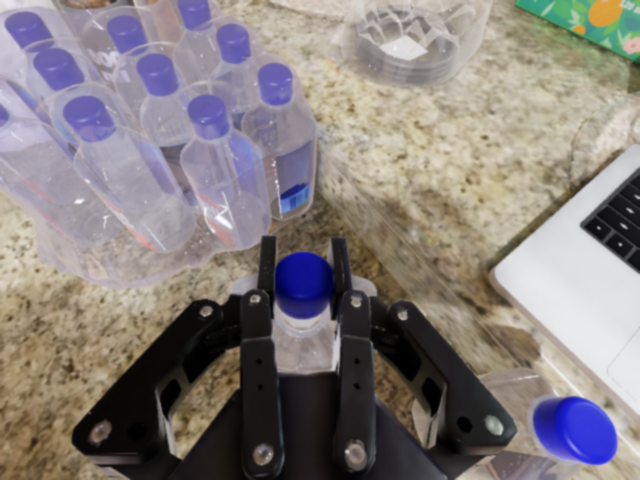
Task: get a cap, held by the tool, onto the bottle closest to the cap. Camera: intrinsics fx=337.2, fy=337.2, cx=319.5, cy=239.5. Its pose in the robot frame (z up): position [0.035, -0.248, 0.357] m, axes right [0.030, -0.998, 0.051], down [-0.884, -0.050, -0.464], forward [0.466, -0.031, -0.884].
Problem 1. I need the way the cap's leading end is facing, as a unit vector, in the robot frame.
[-0.23, 0.01, -0.97]

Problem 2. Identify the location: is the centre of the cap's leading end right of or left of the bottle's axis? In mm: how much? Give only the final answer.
right, 0.4 mm

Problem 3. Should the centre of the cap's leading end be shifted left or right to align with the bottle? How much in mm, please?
left, 0.4 mm

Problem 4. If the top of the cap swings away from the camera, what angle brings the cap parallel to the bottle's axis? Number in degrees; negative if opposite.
-13

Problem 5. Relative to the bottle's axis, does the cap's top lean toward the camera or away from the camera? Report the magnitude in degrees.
away, 13 degrees
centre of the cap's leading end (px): [302, 294]
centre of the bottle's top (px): [301, 299]
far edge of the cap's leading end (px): [302, 271]
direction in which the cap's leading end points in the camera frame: [-0.07, 0.66, 0.75]
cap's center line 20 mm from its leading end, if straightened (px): [302, 281]
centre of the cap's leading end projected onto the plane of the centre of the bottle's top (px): [302, 299]
